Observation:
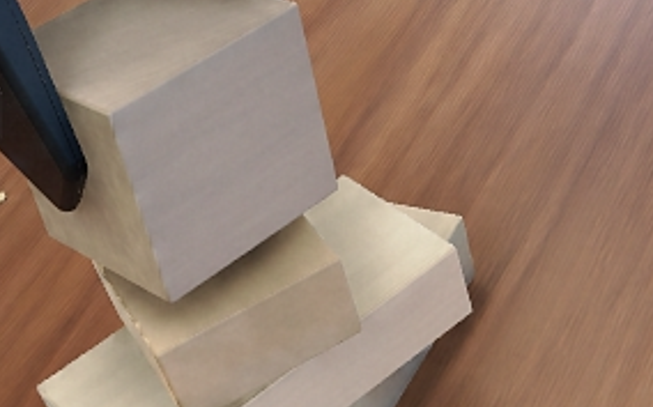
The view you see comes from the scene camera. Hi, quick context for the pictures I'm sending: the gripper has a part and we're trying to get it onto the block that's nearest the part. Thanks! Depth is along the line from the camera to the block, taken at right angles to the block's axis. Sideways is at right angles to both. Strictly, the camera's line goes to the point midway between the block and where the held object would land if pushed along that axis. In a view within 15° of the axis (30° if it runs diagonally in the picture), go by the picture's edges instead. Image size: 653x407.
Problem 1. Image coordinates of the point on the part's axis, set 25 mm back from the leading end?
(142, 51)

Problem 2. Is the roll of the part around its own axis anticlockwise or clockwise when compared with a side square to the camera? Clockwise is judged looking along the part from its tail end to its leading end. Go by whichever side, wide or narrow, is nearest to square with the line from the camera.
anticlockwise

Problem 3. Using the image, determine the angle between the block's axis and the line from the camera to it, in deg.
51 degrees

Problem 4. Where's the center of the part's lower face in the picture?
(193, 214)

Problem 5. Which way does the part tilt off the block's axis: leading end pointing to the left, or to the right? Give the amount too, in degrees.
left, 4 degrees

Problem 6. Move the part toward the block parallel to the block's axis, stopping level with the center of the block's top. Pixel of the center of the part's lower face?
(208, 250)

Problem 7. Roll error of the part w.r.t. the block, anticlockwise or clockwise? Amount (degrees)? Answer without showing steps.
anticlockwise, 17 degrees

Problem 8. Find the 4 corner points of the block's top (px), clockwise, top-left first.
(80, 242), (254, 154), (342, 256), (154, 357)

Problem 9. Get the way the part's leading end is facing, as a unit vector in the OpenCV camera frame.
[0.16, 0.77, 0.62]

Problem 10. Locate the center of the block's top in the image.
(207, 249)

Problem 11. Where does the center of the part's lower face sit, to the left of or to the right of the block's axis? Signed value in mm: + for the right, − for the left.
0.1

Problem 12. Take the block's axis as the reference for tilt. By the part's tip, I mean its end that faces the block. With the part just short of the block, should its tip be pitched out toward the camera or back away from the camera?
Back away from the camera

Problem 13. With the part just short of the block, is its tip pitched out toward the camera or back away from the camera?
Out toward the camera

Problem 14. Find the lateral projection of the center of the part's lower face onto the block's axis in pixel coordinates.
(192, 212)
